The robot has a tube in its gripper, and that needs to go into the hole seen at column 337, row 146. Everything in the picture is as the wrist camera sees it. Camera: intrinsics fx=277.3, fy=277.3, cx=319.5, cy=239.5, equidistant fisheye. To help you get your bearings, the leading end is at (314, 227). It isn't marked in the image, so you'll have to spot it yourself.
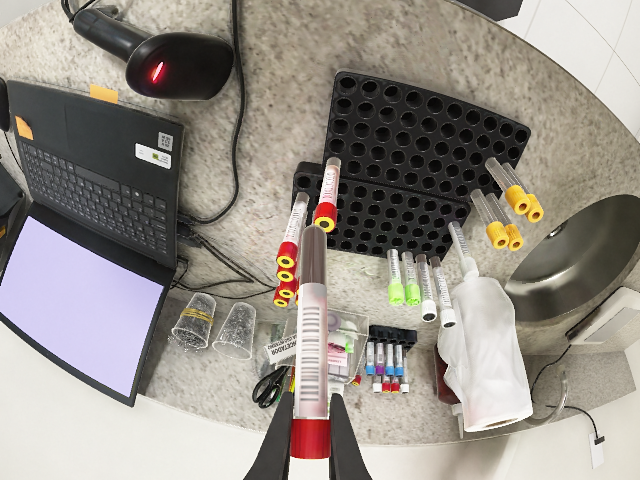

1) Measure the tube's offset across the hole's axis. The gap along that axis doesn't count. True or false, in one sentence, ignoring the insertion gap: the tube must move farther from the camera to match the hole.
True, it must move farther from the camera.
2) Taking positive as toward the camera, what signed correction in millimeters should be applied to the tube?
-4 mm
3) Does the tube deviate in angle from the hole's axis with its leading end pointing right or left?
Left
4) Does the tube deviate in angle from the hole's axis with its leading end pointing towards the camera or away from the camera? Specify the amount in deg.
Towards, 10°
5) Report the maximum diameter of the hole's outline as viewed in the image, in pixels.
16 px
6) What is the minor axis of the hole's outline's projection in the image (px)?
14 px
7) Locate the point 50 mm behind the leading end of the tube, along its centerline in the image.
(312, 320)
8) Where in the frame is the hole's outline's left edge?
(329, 144)
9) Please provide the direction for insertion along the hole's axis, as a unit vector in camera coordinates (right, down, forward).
[0.11, -0.68, 0.72]
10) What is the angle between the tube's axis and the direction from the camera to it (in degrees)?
51°
